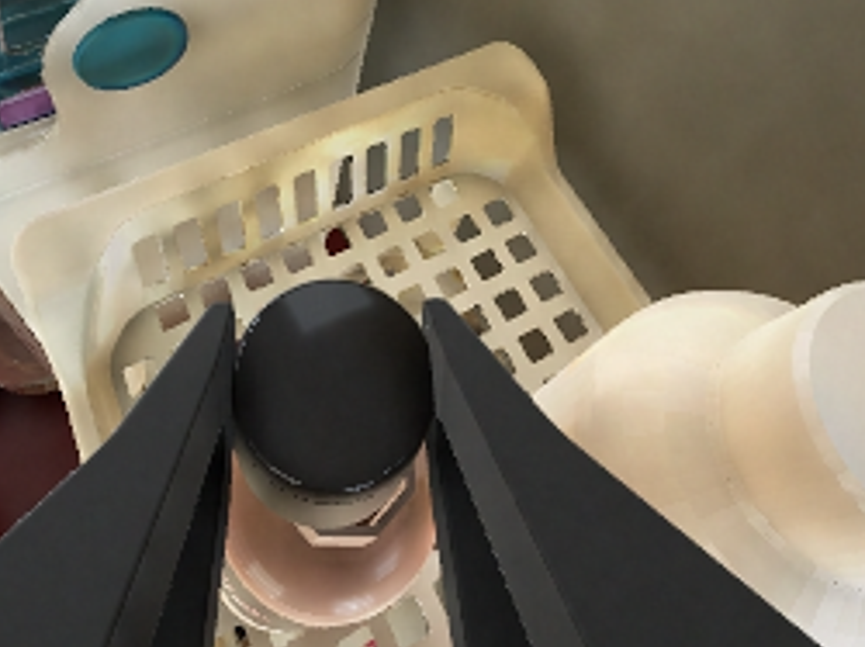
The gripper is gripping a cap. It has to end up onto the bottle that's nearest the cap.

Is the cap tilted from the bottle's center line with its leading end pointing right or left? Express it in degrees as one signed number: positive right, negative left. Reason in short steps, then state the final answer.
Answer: Leading end at (325, 421)
10 mm back along its center line: (326, 400)
If it were straight, that would be at (331, 406)
The difference has a component of 5.2 px left
At about 7.43 px/mm, that's 5.2 / 7.43 = 0.7 mm
Its upper end leans asin(0.7 / 10) = 4° that way, so its leading end points right
=> 4
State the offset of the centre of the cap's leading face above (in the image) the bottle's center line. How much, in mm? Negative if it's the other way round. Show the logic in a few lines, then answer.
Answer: Leading end at (325, 421), bottle at (348, 456)
Gap along the axis ≈ 8.6 mm
Pushed straight on, it lands at (320, 432)
Its miss has a component of 23.7 px up in the image
Scale that way ≈ 7.36 px/mm
Offset = 23.7 / 7.36 = 3.2 mm
=> 3.2
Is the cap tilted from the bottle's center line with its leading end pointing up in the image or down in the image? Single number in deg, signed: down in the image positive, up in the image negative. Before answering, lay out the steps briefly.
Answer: Leading end at (325, 421)
10 mm back along its center line: (326, 400)
If it were straight, that would be at (331, 406)
The difference has a component of 5.8 px up in the image
At about 8.1 px/mm, that's 5.8 / 8.1 = 0.7 mm
Its upper end leans asin(0.7 / 10) = 4° that way, so its leading end points down in the image
=> 4
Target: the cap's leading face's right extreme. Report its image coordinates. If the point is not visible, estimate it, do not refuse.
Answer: (416, 421)
